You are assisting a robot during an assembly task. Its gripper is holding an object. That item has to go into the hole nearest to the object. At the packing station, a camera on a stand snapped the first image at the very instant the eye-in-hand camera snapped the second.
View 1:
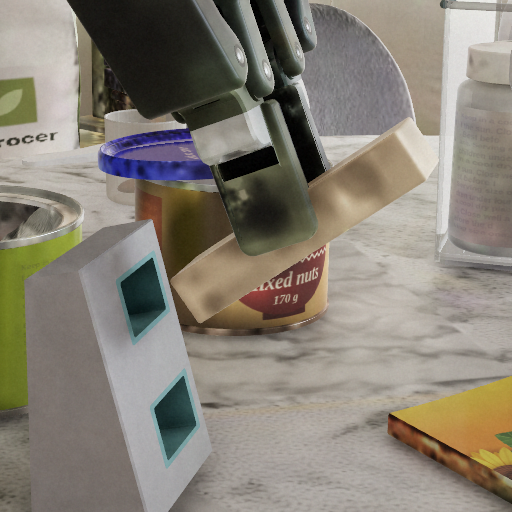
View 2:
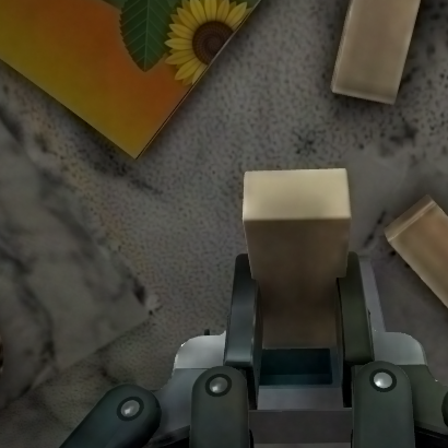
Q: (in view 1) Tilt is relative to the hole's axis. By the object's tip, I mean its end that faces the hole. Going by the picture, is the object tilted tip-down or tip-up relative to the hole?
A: tip-down

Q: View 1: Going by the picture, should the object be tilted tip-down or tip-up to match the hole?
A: tip-up

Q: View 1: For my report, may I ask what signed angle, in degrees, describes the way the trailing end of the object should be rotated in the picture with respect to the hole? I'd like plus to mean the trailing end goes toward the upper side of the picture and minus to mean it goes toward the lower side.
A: -21.4°

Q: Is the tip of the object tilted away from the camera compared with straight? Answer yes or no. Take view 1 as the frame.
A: yes

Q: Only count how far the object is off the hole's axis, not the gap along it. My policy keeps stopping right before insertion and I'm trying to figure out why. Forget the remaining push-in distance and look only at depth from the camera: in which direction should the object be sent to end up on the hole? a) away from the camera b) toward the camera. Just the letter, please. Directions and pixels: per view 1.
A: a
